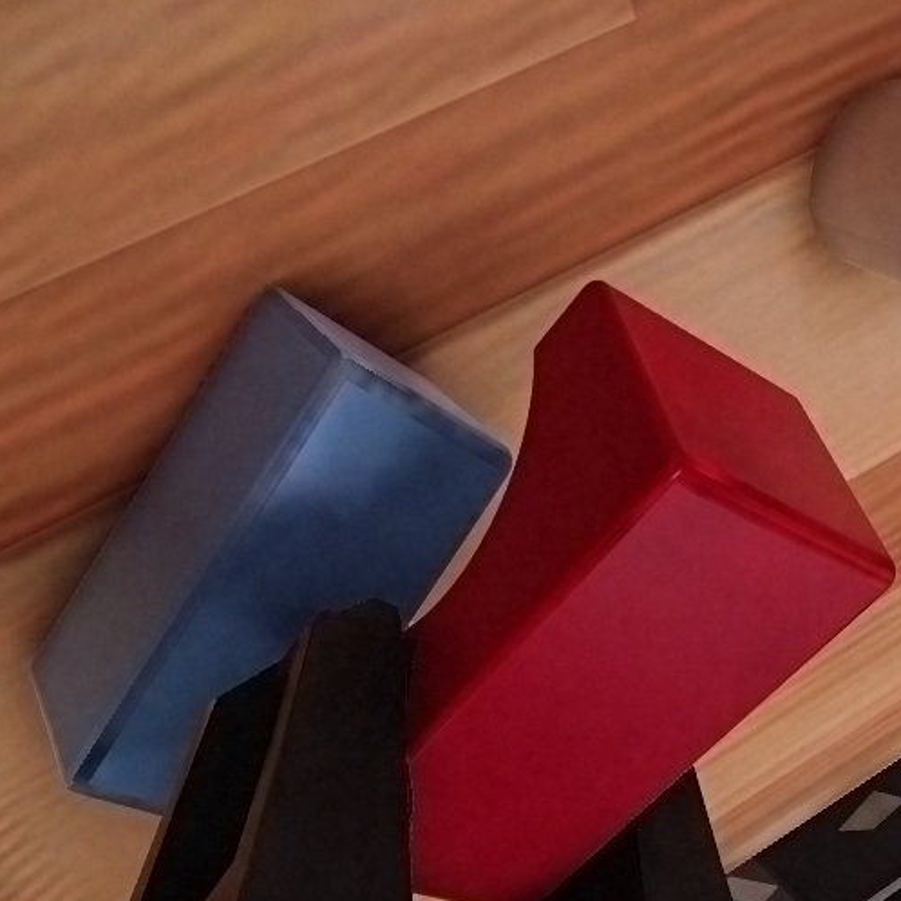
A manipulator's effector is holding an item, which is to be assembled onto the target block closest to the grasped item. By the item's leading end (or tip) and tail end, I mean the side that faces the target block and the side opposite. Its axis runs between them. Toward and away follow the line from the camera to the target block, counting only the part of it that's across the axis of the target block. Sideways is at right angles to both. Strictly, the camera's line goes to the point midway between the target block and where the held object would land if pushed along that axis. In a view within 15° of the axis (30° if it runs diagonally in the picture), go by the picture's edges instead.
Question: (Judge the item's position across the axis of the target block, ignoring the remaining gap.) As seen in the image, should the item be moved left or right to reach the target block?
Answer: Left
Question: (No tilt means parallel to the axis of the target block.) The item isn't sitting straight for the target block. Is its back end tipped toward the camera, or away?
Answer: Away
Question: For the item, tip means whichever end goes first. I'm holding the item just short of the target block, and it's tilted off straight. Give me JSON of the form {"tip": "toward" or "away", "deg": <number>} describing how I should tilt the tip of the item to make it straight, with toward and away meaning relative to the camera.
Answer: {"tip": "away", "deg": 4.0}
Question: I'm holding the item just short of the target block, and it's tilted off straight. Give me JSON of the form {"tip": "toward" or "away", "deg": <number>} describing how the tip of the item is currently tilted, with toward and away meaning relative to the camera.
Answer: {"tip": "toward", "deg": 4.0}
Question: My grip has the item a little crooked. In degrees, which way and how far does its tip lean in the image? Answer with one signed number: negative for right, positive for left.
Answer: -20.1°
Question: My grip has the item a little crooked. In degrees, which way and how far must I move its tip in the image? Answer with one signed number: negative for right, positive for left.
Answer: 20.1°
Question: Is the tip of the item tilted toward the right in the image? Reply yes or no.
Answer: yes
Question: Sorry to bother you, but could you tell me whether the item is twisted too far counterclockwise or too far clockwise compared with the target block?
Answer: Counterclockwise
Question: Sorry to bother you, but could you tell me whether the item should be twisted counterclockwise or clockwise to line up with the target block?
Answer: Clockwise
